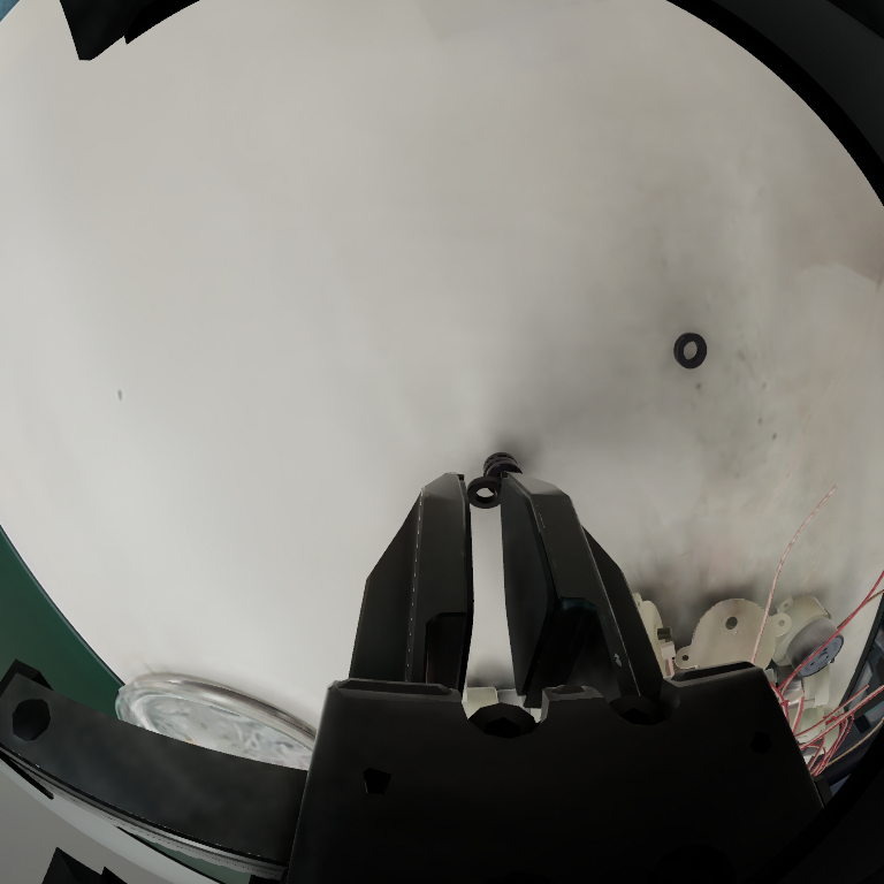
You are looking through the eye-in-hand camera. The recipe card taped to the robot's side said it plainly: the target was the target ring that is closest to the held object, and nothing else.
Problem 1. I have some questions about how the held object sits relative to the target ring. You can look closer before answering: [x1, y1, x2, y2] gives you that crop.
[410, 400, 560, 550]
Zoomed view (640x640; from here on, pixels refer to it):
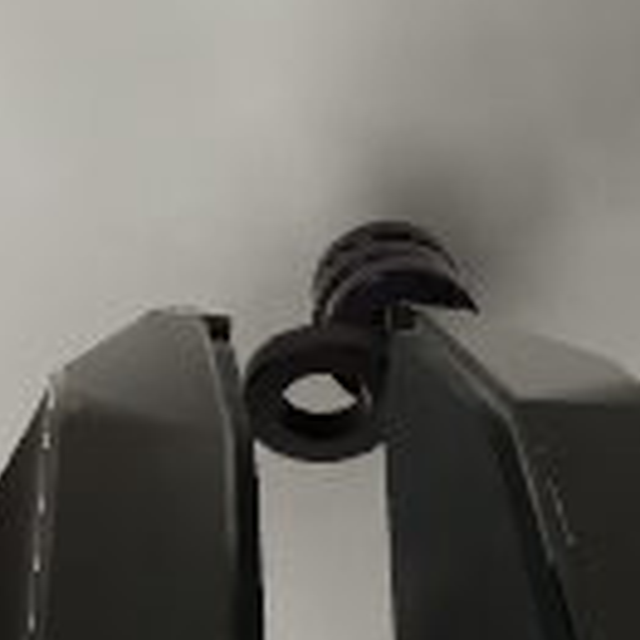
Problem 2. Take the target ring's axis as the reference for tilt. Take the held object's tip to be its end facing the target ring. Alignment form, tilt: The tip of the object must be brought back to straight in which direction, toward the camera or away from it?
The tip must be brought back 15° away from the camera.
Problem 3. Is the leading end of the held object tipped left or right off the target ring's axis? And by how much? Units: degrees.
Right, 3°
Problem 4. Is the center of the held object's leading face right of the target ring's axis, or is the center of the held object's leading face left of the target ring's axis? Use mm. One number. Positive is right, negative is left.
-5
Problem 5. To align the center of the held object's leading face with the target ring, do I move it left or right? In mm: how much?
Right, 5 mm
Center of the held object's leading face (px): (323, 381)
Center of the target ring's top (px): (404, 344)
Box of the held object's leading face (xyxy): [240, 320, 405, 439]
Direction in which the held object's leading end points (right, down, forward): [0.03, -0.62, 0.79]
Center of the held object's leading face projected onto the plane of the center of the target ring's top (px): (319, 354)
